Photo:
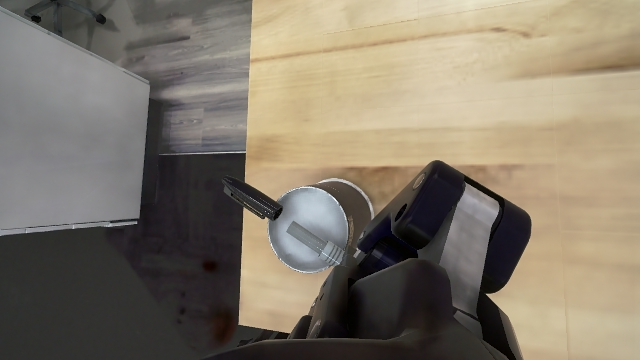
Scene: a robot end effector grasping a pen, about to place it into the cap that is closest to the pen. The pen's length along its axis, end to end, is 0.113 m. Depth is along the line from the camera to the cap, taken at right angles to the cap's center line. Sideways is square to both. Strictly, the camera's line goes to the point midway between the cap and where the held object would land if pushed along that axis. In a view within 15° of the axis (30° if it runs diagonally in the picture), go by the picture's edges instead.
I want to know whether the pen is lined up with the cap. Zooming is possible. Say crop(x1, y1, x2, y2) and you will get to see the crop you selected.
crop(230, 190, 330, 290)
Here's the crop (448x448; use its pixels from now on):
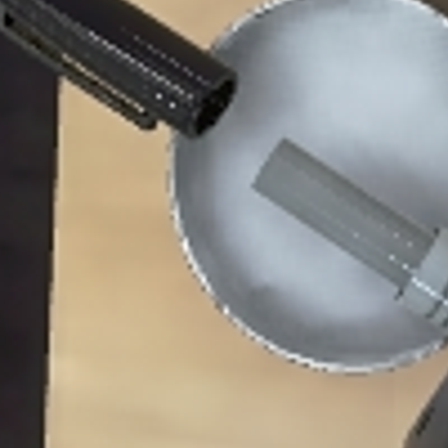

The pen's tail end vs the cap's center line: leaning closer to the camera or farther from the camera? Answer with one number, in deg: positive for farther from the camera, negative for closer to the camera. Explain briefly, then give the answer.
If it were straight, the pen would be seen about 76° from end-on
It's seen about 85° from end-on
Its tail end leans 85 - 76 = 9° farther from the camera, so its leading end points closer to the camera
Answer: +9

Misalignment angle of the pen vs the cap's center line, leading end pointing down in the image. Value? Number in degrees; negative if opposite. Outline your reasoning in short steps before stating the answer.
Leading end at [268, 162]
20 mm back along its center line: [381, 237]
If it were straight, that would be at [380, 236]
The difference has a component of 0.3 px down in the image
At about 7.06 px/mm, that's 0.3 / 7.06 = 0.0 mm
Its tail end leans asin(0.0 / 20) = 0° that way
Answer: 0

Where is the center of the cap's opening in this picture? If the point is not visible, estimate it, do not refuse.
[214, 106]

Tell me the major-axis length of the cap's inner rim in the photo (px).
67

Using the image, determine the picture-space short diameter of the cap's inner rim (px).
21

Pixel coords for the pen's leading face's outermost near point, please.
[265, 161]

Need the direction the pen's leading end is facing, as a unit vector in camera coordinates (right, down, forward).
[-0.84, -0.54, 0.09]

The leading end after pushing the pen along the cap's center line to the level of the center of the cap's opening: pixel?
[194, 113]

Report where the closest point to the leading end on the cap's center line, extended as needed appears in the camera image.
[285, 153]
